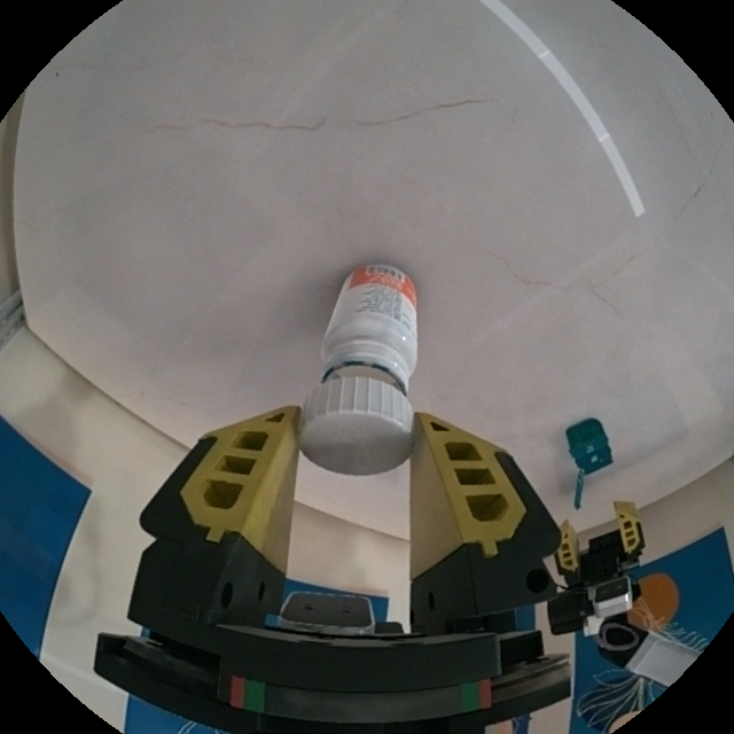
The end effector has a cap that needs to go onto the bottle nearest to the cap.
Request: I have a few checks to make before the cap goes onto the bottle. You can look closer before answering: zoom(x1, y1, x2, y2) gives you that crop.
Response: zoom(280, 290, 460, 470)
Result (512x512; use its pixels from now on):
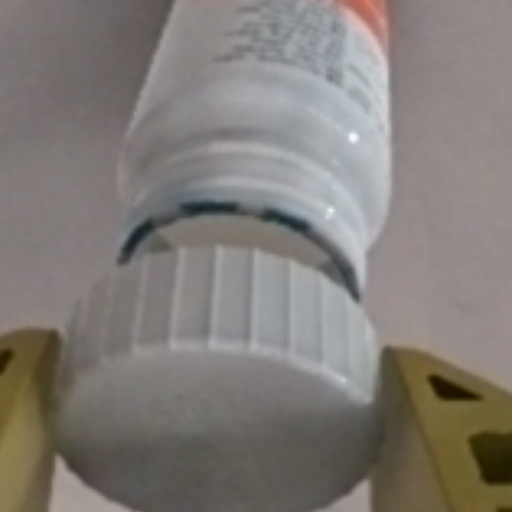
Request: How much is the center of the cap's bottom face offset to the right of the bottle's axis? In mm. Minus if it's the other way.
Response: -1
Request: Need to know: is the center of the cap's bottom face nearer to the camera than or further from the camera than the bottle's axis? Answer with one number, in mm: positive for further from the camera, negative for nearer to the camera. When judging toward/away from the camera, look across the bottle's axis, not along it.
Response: 0
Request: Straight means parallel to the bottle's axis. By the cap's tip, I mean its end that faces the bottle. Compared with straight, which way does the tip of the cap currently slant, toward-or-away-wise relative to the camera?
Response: Away from the camera
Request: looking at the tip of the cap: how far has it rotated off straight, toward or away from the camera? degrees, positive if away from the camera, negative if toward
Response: +4°
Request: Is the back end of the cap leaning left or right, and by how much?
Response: Right, 5°
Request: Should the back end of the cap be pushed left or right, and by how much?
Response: Left, 5°
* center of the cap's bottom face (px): [220, 358]
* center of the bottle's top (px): [235, 293]
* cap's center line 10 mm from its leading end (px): [216, 418]
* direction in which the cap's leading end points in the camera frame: [0.03, -0.66, 0.75]
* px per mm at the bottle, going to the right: 7.0
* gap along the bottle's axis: 12 mm
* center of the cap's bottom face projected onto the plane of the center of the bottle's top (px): [231, 292]
